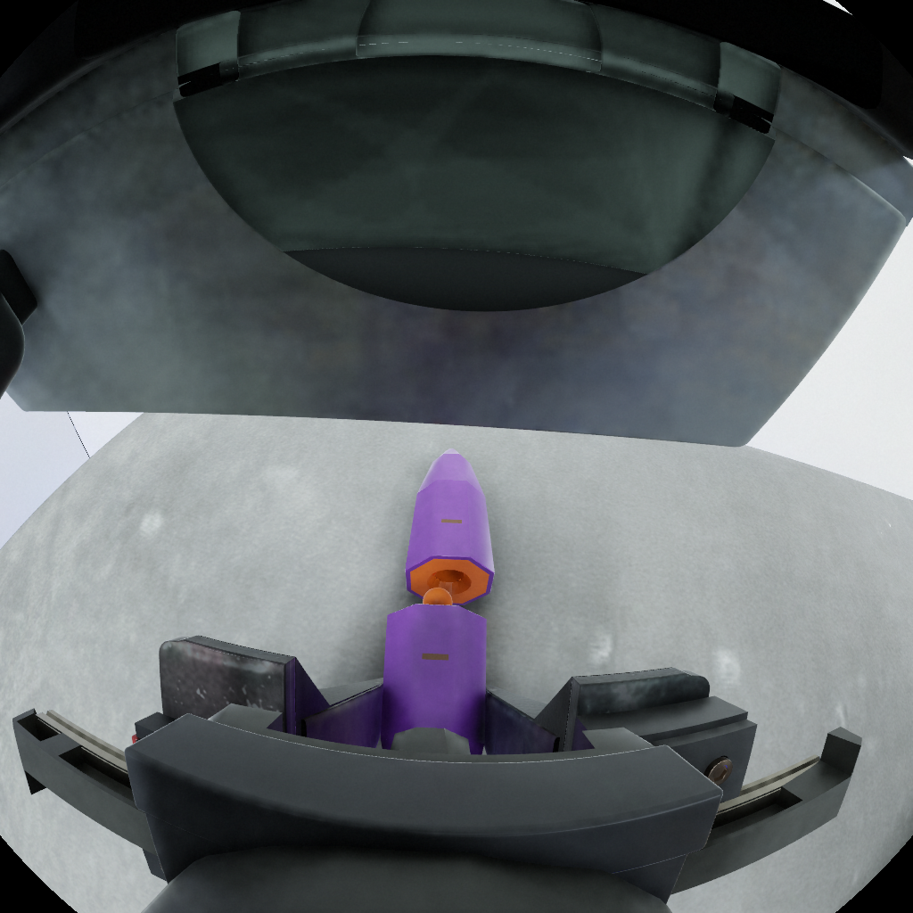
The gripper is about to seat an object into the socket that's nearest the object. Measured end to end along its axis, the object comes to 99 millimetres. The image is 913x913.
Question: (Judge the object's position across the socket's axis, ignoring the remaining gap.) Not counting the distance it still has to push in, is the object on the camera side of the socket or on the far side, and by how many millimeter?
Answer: On the camera side, 3 mm.

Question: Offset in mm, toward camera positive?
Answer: 3 mm

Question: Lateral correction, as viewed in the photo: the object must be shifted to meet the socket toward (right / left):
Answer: Right

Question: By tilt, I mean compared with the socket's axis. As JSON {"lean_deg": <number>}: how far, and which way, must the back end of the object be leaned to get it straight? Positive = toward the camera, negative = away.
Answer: {"lean_deg": 4}

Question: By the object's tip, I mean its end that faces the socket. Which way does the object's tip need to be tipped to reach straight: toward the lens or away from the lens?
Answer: Away from the lens, by 4°.

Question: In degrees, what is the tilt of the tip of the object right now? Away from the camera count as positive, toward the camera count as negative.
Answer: -4°
